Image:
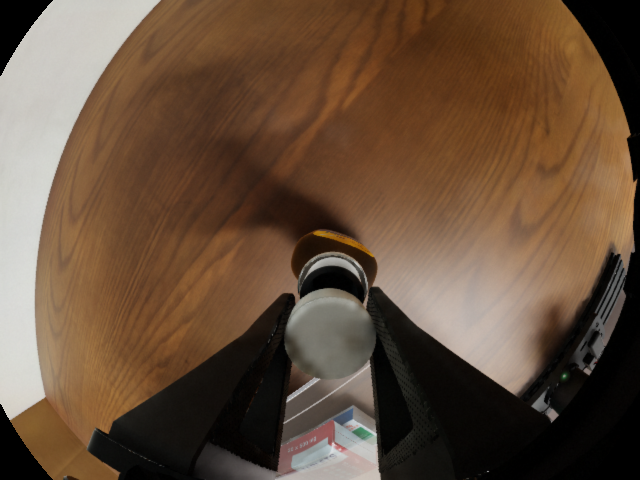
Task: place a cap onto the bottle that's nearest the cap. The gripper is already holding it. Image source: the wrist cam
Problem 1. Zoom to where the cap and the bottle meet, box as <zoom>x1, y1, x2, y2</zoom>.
<zoom>230, 270, 400, 440</zoom>
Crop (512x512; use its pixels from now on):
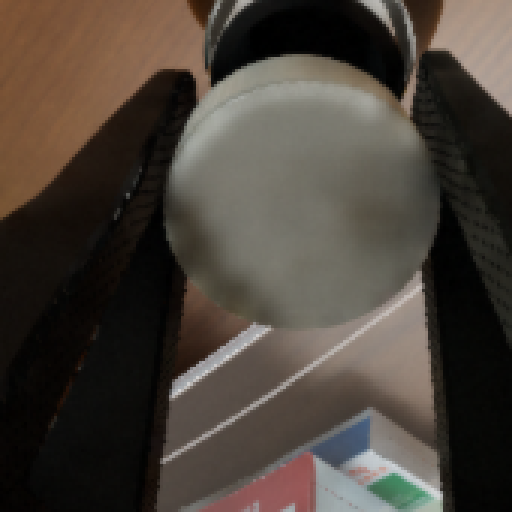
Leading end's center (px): (298, 175)
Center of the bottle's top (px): (306, 83)
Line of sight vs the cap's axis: 18°
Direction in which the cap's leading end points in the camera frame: [0.01, 0.04, 1.00]
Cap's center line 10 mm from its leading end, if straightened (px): (295, 214)
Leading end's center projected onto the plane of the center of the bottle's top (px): (300, 159)

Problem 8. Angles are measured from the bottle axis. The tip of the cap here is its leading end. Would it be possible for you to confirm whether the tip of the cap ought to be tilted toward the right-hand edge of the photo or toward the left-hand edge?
It ought to be tilted toward the right-hand edge.

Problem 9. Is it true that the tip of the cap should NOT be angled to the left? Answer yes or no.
yes

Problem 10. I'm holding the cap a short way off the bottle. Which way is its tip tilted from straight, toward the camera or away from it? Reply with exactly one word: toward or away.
away

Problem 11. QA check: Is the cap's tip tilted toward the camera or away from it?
The tip is tilted 8° away from the camera.

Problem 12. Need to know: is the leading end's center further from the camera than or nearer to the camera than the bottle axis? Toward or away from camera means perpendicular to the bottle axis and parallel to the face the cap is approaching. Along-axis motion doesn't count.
Further

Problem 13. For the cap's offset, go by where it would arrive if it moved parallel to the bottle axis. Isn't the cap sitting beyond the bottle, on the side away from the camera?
Yes
